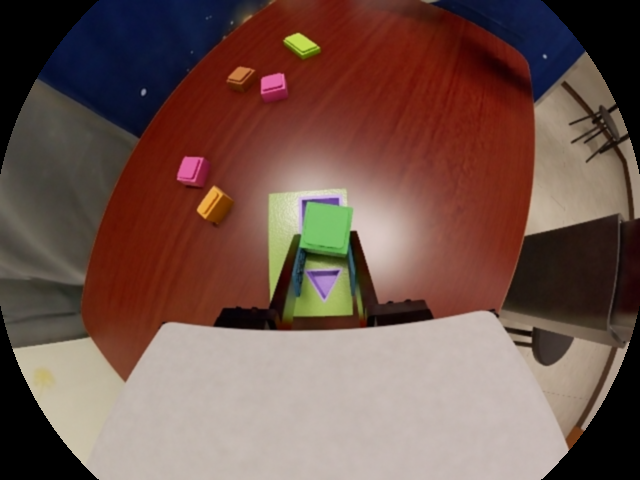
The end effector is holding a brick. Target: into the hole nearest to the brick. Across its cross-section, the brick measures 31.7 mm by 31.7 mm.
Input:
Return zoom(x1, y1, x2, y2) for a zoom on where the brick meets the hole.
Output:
zoom(250, 160, 400, 310)
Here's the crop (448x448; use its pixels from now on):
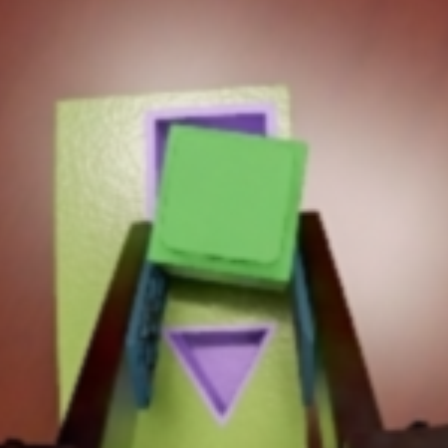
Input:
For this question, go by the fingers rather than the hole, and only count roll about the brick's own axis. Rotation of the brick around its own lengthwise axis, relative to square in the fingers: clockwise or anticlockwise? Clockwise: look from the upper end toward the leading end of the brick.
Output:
clockwise
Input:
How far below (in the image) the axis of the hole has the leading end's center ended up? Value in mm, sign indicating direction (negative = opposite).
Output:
+16.6
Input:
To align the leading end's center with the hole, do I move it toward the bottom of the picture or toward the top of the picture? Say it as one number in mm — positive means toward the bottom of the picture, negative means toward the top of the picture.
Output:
-16.6
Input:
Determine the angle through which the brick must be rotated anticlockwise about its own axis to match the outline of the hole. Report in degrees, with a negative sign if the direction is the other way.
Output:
+11.1
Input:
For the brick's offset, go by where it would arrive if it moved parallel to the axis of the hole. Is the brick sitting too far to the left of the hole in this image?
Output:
No
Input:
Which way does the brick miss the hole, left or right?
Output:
right
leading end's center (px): (235, 226)
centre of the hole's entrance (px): (212, 169)
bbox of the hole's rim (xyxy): [154, 112, 272, 228]
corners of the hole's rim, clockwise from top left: (154, 118), (265, 112), (272, 223), (157, 228)
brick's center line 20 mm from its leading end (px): (232, 214)
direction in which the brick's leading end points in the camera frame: [0.08, 0.13, 0.99]
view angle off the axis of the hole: 13.3°
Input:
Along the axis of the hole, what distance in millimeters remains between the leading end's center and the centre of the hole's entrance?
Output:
Unclear from nearly end-on: probably 0 to 17 mm. A look from the side would help.
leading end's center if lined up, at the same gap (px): (211, 168)
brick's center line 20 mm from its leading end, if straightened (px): (232, 215)
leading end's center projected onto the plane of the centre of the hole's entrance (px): (235, 227)
